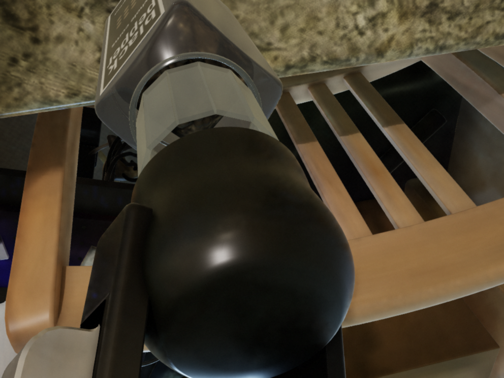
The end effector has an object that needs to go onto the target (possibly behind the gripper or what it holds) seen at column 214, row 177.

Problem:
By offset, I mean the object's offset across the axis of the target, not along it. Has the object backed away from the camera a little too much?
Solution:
Yes
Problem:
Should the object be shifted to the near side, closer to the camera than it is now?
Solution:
Yes
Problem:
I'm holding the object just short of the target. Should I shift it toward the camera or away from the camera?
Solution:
I should shift it toward the camera.
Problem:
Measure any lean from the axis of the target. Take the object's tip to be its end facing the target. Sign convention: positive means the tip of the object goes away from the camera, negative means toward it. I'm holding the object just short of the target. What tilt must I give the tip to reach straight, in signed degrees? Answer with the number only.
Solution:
3
